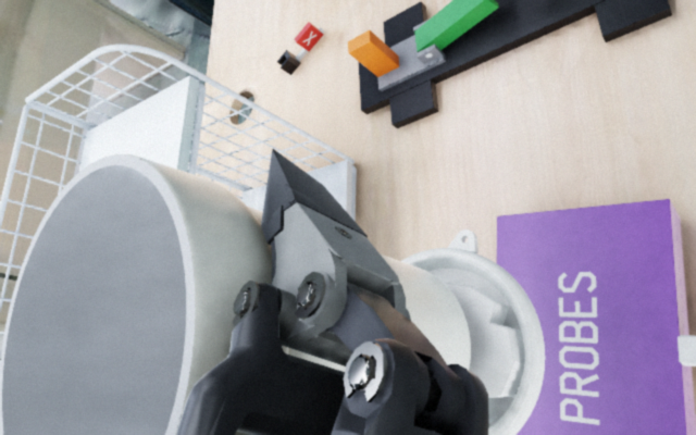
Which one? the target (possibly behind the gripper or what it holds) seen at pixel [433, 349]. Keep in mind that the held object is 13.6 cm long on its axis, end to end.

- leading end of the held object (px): [398, 345]
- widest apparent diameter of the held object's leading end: 164 px
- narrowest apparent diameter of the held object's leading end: 134 px
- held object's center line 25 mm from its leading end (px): [363, 344]
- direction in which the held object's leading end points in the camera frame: [0.62, 0.19, 0.76]
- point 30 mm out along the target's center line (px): [395, 342]
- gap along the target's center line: 12.5 mm
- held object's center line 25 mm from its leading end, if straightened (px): [364, 339]
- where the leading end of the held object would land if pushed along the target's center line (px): [414, 347]
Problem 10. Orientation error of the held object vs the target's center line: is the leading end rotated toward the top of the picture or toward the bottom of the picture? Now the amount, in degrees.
4.2° up
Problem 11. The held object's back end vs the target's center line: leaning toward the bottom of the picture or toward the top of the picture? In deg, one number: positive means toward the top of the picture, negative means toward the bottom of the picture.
-4.2
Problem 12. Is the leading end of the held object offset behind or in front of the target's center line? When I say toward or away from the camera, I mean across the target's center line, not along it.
behind
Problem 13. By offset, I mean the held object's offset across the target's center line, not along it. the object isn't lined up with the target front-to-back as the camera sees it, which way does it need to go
forward, toward the camera
